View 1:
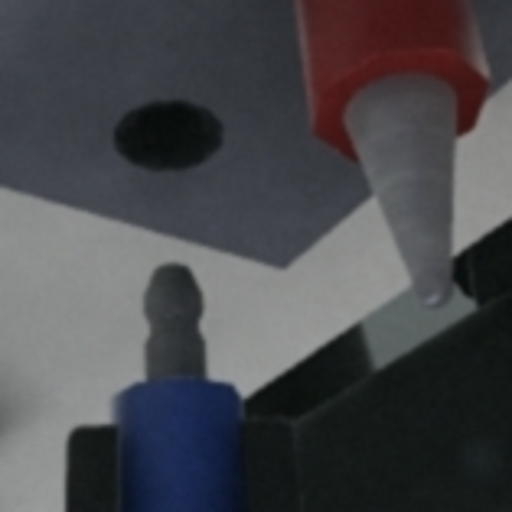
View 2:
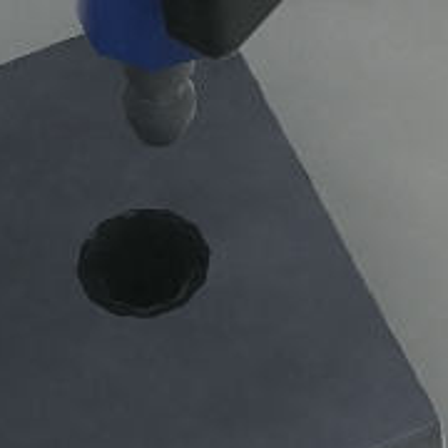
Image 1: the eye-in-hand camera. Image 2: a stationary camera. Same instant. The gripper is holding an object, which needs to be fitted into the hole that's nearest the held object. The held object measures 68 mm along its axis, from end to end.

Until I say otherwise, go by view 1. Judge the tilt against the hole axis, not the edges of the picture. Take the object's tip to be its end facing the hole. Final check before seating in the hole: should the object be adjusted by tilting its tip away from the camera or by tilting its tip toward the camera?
It should be adjusted by tilting its tip 8° away from the camera.
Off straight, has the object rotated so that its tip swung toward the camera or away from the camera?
Toward the camera
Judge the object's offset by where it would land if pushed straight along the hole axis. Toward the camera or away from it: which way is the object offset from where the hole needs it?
Away
